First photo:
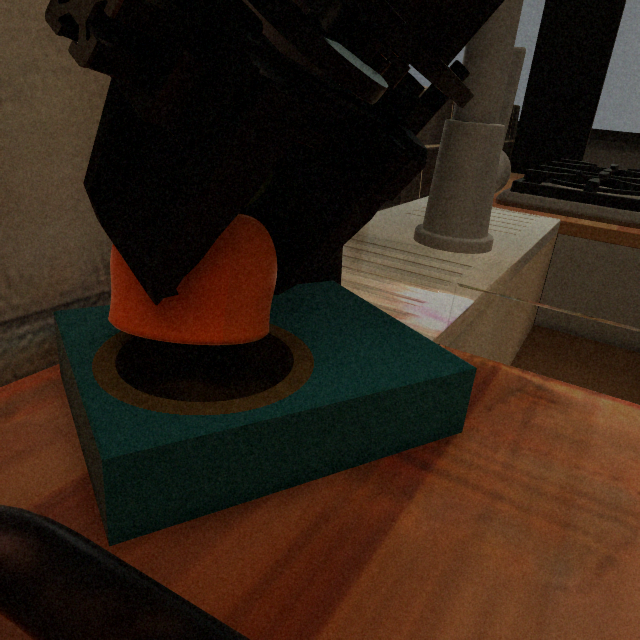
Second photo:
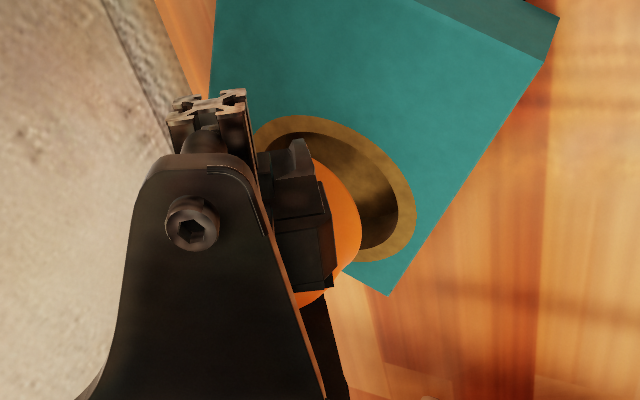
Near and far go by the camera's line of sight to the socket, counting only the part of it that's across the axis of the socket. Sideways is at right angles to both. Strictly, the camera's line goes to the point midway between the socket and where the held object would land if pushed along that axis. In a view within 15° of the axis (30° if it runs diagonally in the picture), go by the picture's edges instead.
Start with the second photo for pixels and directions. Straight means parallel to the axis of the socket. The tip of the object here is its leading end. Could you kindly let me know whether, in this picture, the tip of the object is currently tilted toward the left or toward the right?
The tip is tilted toward the right.
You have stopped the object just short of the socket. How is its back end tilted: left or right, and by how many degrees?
Left, 11°
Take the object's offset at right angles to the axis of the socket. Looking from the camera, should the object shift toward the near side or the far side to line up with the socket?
Near side
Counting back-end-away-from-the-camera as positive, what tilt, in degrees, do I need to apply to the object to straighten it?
7 degrees
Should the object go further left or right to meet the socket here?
right
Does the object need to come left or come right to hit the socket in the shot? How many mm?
Right, 2.5 mm
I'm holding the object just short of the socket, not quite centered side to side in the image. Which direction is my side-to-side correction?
Rightward.
